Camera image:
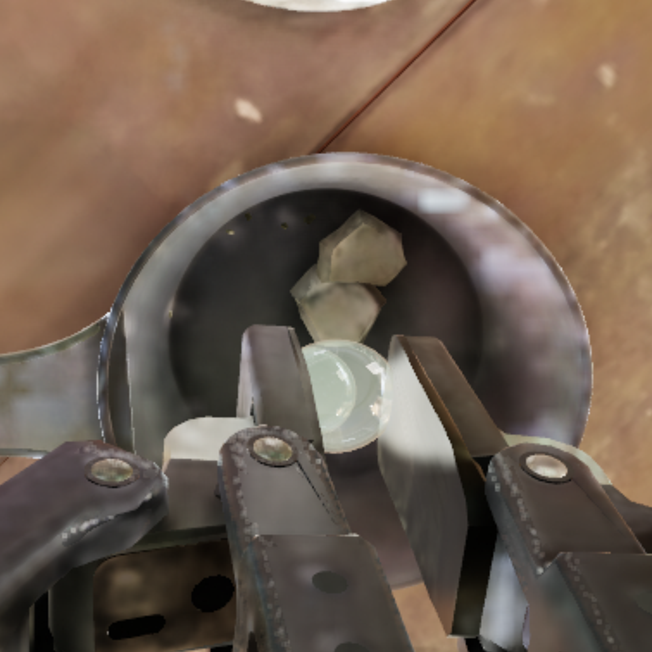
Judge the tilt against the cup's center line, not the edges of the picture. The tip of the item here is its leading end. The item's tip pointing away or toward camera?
toward
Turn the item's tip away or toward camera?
away
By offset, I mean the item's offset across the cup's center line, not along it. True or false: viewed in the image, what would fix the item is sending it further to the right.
True
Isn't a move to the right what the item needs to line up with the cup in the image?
Yes
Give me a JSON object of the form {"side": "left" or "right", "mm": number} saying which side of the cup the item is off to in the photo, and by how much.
{"side": "left", "mm": 1.4}
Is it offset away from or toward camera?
Toward
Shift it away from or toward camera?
Away
